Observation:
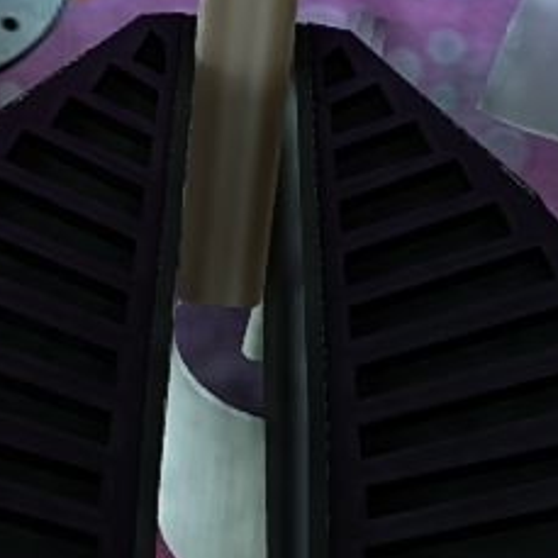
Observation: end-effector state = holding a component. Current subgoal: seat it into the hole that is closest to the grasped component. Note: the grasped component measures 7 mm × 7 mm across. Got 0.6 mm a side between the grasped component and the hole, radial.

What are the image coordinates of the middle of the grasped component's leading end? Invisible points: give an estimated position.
(220, 293)
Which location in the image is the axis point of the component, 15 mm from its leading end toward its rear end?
(234, 152)
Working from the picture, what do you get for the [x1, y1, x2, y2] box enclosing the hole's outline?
[239, 288, 352, 375]
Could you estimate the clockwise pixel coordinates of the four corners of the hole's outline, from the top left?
(257, 288), (352, 305), (339, 375), (239, 357)
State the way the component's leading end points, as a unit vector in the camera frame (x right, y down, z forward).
[-0.13, 0.81, 0.57]
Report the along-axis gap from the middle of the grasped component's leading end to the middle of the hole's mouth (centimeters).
0.23
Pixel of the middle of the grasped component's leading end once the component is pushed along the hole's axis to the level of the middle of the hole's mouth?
(218, 313)
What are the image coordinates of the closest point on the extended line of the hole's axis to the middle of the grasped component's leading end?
(300, 310)
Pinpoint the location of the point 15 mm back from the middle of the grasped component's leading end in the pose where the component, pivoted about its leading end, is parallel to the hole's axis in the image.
(235, 151)
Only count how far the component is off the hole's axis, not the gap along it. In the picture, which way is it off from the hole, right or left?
left
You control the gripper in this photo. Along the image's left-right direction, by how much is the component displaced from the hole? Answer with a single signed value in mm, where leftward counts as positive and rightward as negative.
+6.7 mm
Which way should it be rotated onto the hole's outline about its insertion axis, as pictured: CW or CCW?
CW
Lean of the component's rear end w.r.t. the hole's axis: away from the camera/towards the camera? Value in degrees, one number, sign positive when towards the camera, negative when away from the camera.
0
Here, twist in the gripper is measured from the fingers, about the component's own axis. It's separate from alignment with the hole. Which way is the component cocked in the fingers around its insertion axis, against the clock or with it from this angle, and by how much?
With the clock, 4°
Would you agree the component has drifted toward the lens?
No
